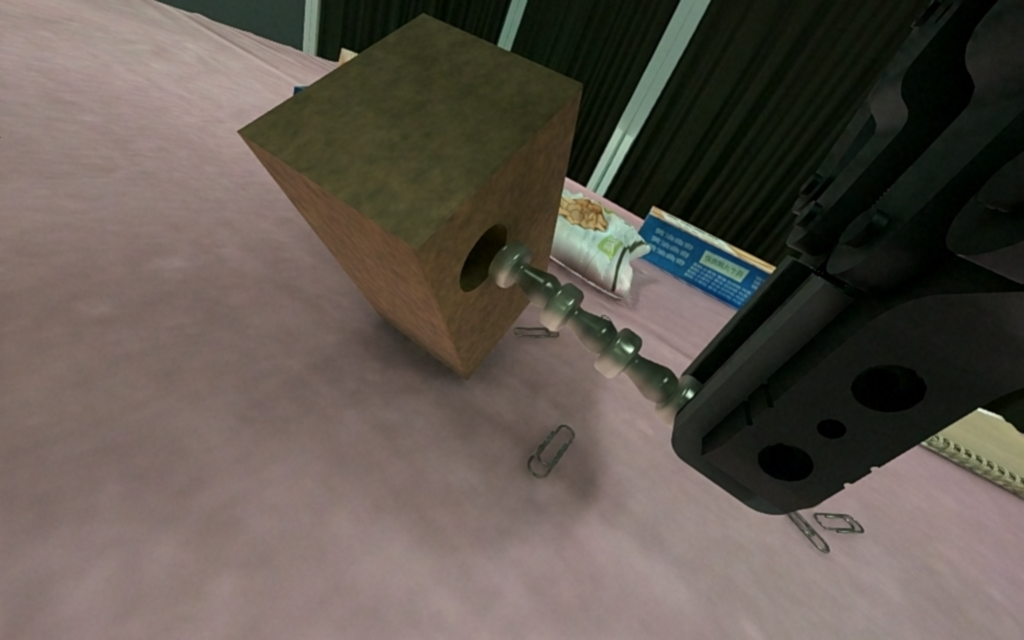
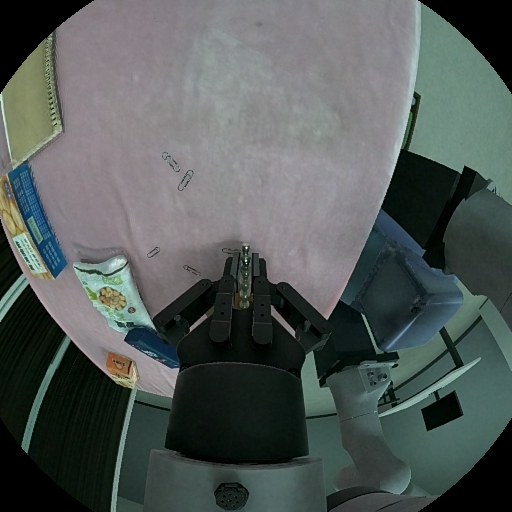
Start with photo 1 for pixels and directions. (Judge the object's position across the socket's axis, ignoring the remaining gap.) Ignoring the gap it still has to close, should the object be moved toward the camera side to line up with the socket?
Yes
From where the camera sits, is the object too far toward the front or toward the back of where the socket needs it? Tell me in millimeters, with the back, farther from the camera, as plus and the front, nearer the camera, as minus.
+4.8 mm
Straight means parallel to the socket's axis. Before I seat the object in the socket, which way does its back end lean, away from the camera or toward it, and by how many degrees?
Away from the camera, by 2 degrees.
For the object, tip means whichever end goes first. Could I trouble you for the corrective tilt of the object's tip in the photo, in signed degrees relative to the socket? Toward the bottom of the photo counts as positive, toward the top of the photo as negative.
+5°
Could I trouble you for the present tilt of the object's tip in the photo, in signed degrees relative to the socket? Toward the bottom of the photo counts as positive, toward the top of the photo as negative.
-5°
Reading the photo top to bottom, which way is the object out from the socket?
Toward the top
